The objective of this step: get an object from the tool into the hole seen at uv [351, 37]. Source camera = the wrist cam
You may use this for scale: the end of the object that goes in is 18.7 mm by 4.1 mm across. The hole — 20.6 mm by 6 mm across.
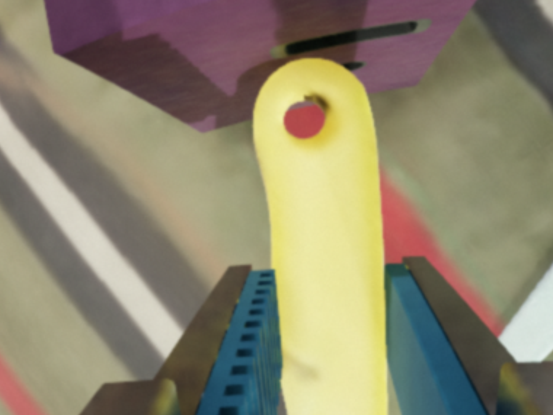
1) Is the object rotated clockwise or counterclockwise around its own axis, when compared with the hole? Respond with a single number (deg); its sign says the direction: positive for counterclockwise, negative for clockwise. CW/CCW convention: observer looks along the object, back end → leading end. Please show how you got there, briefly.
Across its leading end, its midline runs from (276, 62) to (337, 57)
Matched to the hole, that would run from (276, 62) to (337, 57)
So it's rolled about 0°
Answer: 0
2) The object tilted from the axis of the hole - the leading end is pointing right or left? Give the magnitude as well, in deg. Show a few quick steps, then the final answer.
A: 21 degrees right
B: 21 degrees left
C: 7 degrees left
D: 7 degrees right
Leading end at (307, 59)
50 mm back along its center line: (335, 365)
If it were straight, that would be at (375, 359)
The difference has a component of 39.6 px left
At about 6.05 px/mm, that's 39.6 / 6.05 = 6.5 mm
Its back end leans asin(6.5 / 50) = 7° that way, so its leading end points right
Answer: D
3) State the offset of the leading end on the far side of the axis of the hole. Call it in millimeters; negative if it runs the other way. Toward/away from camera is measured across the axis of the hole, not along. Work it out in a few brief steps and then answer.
Leading end at (307, 59), hole at (351, 37)
Gap along the axis ≈ 1.4 mm
Pushed straight in, it lands at (305, 51)
Its miss has a component of 4.2 px farther from the camera
Scale that way ≈ 1.81 px/mm
Offset = 4.2 / 1.81 = 2.3 mm
Answer: 2.3
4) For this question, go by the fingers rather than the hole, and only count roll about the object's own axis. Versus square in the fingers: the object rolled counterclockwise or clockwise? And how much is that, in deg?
1 degree counterclockwise
